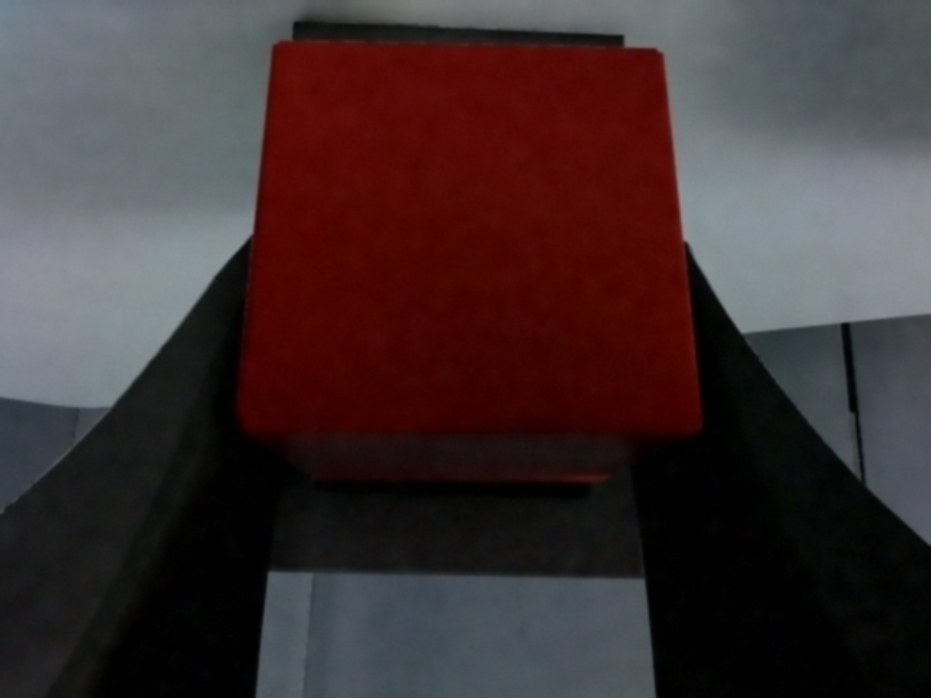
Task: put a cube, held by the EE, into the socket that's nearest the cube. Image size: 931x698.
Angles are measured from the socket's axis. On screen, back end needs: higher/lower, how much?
Lower, 4°
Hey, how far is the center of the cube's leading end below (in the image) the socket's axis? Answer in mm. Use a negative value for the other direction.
-0.8
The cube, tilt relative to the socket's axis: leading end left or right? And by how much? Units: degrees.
0°
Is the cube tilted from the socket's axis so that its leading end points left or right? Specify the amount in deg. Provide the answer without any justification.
0°
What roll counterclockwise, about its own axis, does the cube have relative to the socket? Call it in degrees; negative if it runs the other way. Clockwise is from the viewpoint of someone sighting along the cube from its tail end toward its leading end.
1
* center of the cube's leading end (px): (459, 344)
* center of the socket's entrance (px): (455, 359)
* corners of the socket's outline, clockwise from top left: (330, 229), (584, 238), (590, 498), (312, 492)
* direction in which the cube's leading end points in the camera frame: [-0.03, 0.30, 0.95]
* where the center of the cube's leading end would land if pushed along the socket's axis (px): (458, 355)
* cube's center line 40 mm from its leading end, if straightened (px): (467, 268)
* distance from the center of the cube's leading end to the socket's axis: 1.0 mm
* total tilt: 4°
